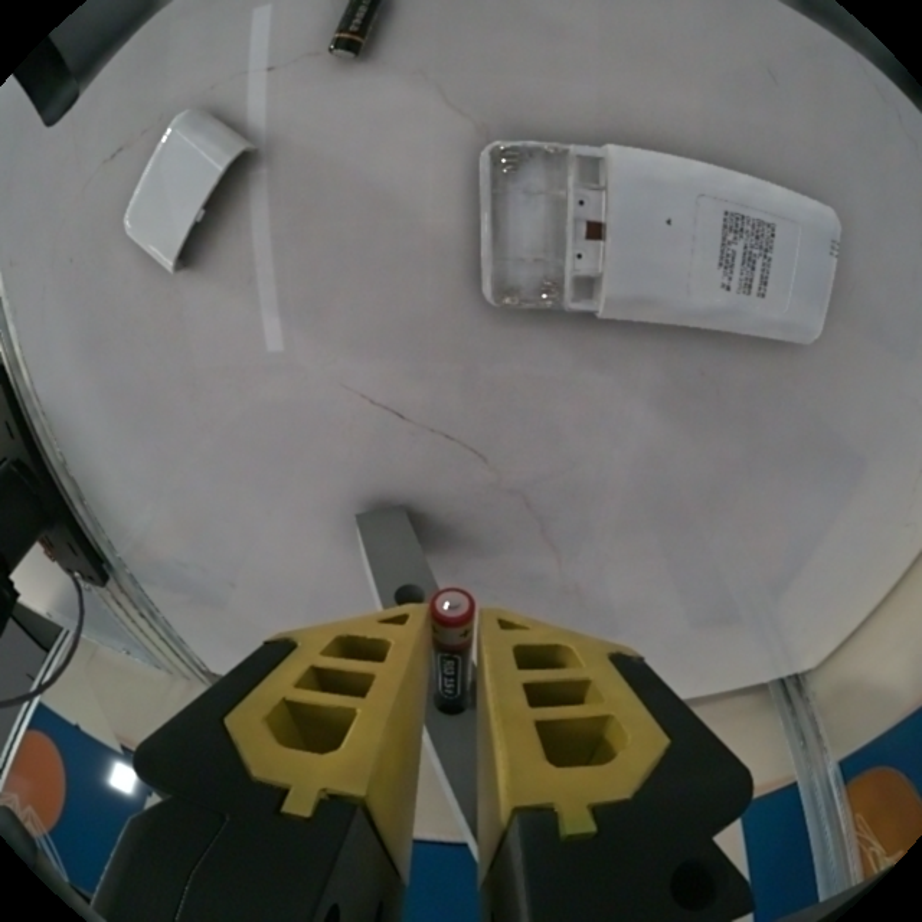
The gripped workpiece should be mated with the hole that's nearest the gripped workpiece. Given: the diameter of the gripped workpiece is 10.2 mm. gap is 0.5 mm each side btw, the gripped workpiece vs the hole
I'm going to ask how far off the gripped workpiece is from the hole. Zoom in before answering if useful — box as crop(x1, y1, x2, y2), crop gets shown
crop(390, 600, 540, 750)
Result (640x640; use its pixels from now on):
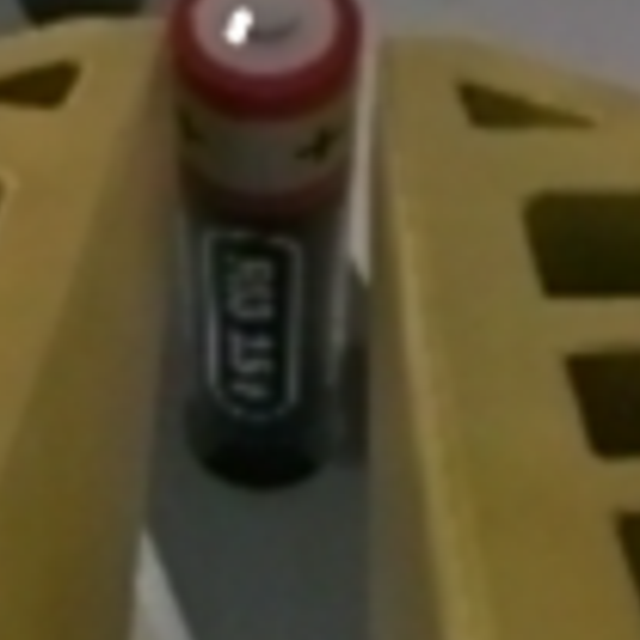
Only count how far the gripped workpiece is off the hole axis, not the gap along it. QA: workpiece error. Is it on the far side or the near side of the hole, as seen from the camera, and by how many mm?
Far side, 1.5 mm
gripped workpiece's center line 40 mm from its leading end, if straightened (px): (280, 101)
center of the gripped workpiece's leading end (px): (265, 387)
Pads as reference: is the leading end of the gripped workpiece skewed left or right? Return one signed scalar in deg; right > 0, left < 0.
0
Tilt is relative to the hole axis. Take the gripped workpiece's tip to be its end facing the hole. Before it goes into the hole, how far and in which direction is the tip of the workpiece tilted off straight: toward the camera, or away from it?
4° toward the camera
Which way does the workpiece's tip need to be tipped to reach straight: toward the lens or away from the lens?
Away from the lens, by 4°.
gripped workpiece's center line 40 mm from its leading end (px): (265, 58)
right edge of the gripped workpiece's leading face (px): (338, 390)
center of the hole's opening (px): (262, 421)
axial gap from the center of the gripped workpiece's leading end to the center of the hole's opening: 3.0 mm
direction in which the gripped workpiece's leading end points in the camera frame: [-0.02, 0.85, 0.52]
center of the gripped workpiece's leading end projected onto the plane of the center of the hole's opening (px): (264, 403)
